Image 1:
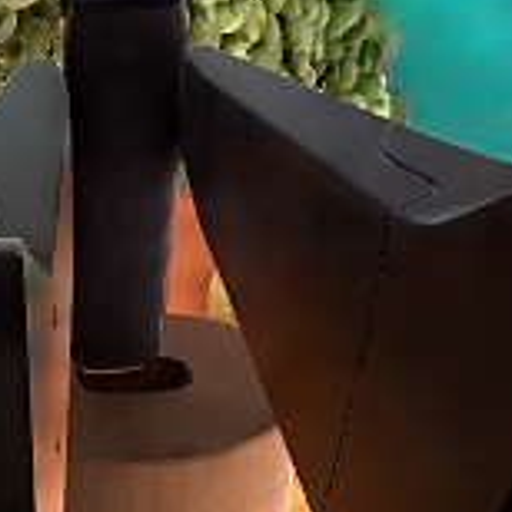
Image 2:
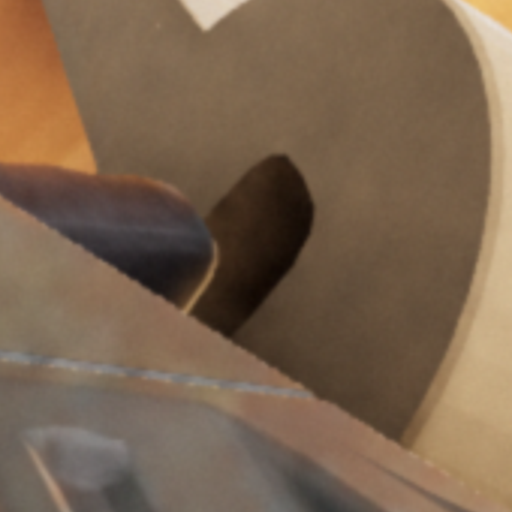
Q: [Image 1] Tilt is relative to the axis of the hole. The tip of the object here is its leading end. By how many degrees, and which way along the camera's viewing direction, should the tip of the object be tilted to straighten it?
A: 24° toward the camera

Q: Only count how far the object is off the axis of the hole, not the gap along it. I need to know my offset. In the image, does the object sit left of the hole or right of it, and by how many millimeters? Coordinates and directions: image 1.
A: Left of it, 3.2 mm

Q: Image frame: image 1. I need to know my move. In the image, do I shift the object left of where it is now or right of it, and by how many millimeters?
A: Right of it, 3.2 mm

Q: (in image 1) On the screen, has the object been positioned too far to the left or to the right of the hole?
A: It has been positioned too far to the left.
